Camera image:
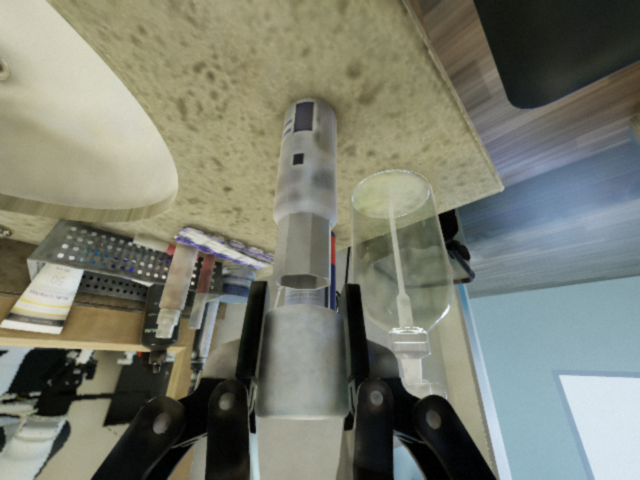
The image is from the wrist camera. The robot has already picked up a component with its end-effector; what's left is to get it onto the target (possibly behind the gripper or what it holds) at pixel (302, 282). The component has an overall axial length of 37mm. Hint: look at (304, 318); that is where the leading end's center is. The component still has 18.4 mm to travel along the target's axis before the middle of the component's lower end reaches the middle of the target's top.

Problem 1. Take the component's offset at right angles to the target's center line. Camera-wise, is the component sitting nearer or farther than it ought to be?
nearer

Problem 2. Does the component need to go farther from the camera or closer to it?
Farther from the camera, by 6 mm.

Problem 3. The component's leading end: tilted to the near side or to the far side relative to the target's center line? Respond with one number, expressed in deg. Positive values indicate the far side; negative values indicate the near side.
11

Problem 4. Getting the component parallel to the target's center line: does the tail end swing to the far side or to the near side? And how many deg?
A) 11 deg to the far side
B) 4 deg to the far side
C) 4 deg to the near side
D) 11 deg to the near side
A

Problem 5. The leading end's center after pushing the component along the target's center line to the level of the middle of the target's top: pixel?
(306, 278)

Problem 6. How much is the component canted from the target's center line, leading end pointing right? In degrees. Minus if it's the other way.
-1

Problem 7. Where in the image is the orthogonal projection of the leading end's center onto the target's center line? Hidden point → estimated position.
(300, 320)

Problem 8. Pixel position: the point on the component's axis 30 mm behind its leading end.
(301, 396)
